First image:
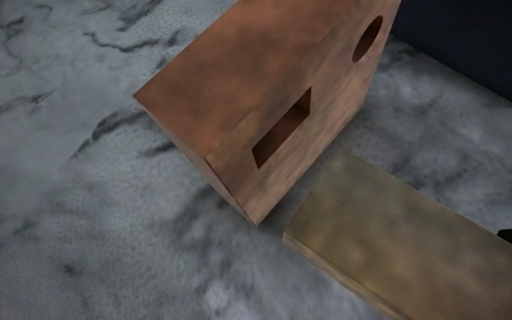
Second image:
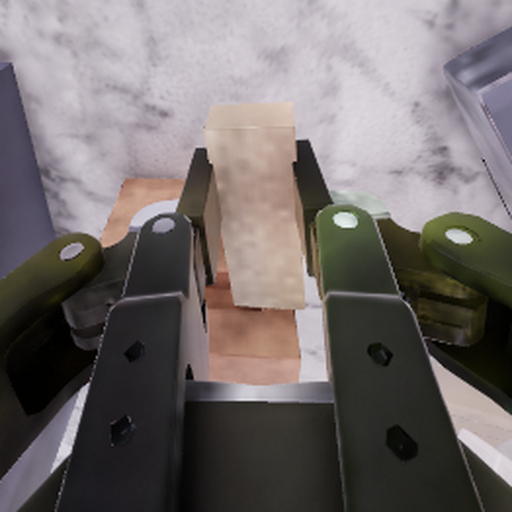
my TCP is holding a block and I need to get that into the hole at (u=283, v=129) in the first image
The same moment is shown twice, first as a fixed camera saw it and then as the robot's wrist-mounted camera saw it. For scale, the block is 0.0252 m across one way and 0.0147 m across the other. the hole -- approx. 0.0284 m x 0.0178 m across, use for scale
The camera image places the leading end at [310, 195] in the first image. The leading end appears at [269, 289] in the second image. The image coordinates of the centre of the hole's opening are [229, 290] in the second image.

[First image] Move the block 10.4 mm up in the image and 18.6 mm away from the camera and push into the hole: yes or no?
No. Swing the block's rear end 6° down in the image and 4° toward the camera, pivoting on its leading end. Roll it 5° counterclockwise, as seen from its rear end. Then make that move, and push it straight in.

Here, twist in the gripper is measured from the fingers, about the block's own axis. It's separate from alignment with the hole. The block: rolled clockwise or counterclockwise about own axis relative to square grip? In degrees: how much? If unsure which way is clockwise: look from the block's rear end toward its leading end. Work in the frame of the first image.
clockwise, 5°

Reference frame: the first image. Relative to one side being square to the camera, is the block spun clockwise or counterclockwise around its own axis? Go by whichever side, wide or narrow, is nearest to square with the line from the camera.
clockwise

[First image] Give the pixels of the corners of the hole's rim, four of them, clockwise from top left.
[311, 85], [309, 114], [258, 169], [251, 149]

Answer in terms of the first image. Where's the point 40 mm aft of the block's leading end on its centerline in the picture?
[469, 297]

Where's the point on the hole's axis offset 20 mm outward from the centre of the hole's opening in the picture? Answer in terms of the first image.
[332, 165]

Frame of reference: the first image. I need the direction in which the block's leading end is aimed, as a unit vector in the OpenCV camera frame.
[-0.81, -0.52, 0.28]

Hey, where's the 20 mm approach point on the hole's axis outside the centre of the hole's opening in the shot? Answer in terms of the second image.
[229, 259]

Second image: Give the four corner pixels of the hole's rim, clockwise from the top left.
[199, 270], [261, 273], [263, 311], [195, 308]

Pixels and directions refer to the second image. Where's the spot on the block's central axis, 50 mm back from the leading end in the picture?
[257, 183]

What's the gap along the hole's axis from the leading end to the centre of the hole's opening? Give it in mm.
22.7 mm

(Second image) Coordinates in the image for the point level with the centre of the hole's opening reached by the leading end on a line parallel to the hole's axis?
[267, 326]

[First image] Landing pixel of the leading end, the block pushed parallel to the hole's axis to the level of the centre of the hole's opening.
[245, 144]
